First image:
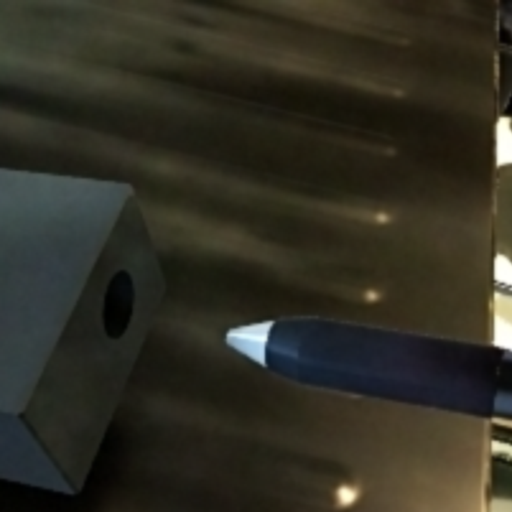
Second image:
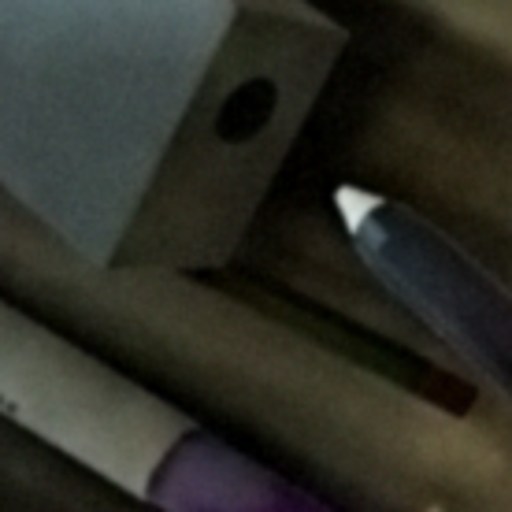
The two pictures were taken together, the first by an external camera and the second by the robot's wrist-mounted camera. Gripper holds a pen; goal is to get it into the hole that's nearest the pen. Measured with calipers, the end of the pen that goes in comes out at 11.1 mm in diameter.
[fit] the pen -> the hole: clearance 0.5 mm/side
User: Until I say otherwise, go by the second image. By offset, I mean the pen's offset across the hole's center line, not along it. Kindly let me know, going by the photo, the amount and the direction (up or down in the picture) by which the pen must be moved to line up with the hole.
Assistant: Up, 1.0 mm
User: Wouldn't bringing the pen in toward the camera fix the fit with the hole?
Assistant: Yes
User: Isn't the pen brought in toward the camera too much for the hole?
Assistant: No
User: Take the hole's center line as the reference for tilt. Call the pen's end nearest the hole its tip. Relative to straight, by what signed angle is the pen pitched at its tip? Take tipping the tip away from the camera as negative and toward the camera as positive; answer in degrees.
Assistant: -2.4°
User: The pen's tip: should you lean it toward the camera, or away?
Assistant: toward
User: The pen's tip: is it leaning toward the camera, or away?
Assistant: away
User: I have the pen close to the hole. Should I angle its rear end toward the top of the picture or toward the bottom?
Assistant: Top
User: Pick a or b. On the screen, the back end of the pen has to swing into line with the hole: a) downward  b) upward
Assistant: b
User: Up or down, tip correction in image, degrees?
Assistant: Down 3.8°
